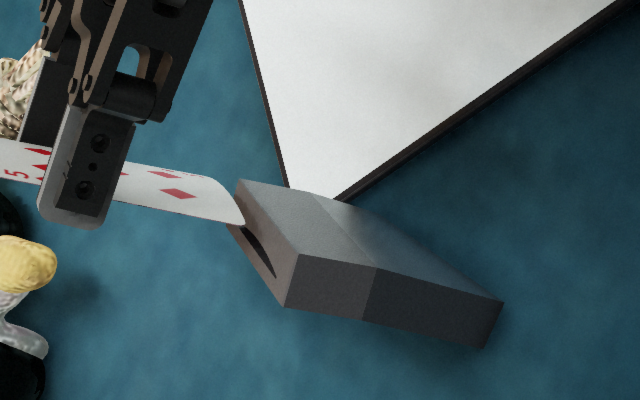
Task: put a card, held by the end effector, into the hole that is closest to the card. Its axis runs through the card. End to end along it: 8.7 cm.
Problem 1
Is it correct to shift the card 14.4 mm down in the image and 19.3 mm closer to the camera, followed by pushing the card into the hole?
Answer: Yes. It's already straight, so go ahead.
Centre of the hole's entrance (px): (256, 244)
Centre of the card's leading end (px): (228, 197)
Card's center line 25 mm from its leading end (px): (160, 184)
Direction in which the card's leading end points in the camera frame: [0.92, 0.18, 0.36]
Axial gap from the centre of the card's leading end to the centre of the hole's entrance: 6.9 mm
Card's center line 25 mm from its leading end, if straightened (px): (160, 184)
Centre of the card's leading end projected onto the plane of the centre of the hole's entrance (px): (247, 201)
